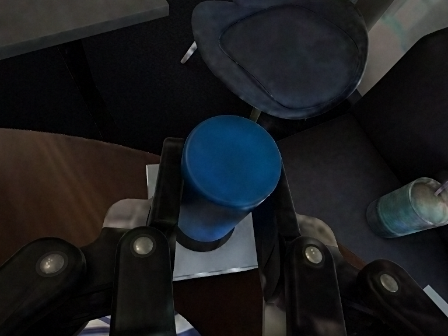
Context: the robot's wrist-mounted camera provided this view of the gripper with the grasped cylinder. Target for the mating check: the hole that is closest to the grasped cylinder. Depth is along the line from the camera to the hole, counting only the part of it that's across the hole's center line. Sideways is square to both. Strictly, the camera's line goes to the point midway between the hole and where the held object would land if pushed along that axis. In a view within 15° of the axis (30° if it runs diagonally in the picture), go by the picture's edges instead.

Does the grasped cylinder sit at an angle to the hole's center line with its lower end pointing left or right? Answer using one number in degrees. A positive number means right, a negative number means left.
+1
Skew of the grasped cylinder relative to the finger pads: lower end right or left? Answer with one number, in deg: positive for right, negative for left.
-1
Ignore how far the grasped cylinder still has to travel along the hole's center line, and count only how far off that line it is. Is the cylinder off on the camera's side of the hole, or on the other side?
the other side
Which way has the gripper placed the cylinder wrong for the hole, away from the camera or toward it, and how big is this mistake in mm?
Away from the camera, 2 mm.
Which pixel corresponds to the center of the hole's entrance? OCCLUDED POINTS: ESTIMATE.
(202, 216)
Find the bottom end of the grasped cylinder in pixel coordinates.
(205, 210)
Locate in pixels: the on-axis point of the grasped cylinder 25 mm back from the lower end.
(214, 193)
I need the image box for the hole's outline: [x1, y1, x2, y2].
[166, 183, 235, 251]
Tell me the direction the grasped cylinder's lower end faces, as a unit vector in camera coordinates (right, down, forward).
[-0.19, 0.37, 0.91]
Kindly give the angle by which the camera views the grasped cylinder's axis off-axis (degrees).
16
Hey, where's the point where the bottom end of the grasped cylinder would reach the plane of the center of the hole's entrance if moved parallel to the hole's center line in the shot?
(204, 211)
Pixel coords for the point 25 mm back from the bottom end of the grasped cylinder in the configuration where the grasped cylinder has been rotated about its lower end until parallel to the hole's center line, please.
(214, 194)
